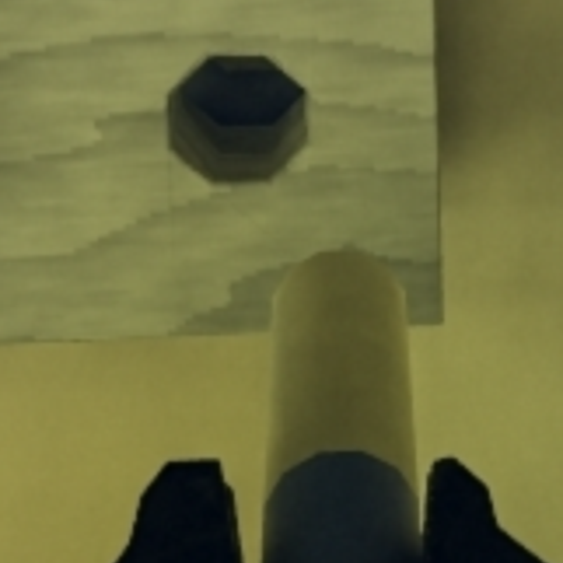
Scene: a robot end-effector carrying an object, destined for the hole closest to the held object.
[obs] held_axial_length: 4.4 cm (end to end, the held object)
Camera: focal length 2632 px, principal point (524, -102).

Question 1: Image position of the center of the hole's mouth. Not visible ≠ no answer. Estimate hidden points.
(239, 120)
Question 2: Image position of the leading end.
(339, 309)
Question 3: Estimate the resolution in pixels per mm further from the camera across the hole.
12.3
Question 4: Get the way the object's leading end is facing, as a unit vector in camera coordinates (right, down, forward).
[-0.07, -0.29, 0.95]
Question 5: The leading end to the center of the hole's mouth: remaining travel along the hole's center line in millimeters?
27.8 mm
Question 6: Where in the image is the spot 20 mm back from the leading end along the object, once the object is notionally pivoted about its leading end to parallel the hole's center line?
(338, 463)
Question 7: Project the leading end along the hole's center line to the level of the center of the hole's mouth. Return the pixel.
(339, 144)
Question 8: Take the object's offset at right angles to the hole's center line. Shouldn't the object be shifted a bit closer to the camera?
Yes
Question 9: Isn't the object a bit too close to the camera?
No
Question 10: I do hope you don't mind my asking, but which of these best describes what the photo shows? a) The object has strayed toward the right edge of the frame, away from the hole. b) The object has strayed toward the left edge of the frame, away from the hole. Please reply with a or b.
a
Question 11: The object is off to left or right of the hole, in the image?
Right
